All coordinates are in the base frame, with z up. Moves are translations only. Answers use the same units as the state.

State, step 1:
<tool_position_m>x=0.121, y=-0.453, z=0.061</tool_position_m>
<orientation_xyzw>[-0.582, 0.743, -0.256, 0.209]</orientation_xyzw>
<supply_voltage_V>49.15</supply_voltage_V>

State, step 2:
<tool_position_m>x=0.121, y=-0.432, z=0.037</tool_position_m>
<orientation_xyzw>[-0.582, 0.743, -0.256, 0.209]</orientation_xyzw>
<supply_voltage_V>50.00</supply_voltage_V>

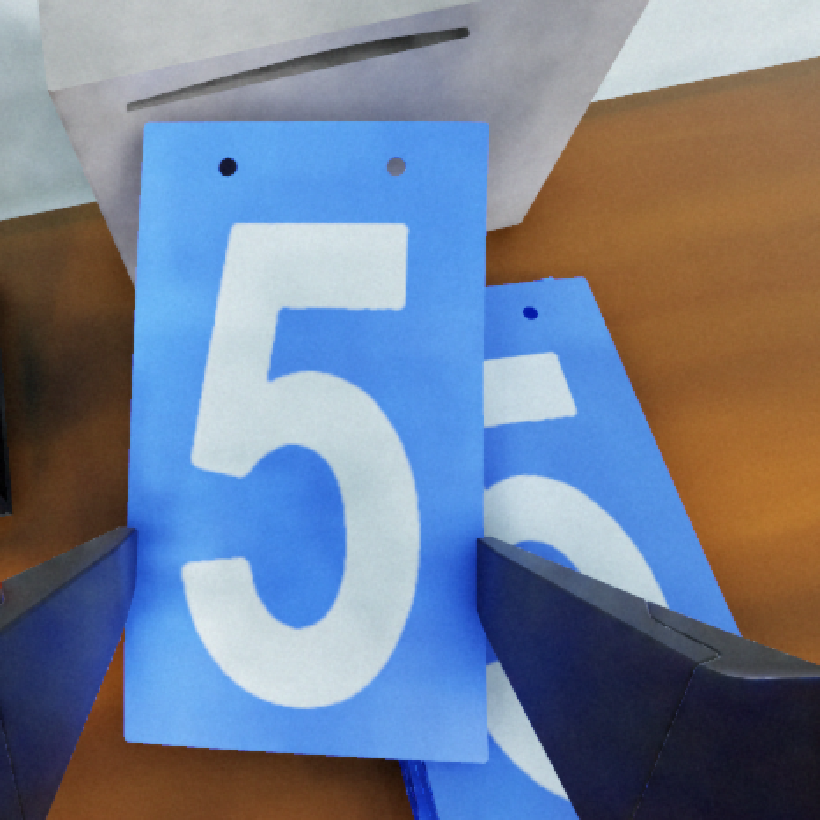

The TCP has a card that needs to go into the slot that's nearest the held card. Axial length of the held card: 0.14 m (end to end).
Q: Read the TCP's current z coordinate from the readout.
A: 0.037 m
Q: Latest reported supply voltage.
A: 50.00 V
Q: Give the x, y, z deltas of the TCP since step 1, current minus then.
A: x=0.000, y=0.021, z=-0.024
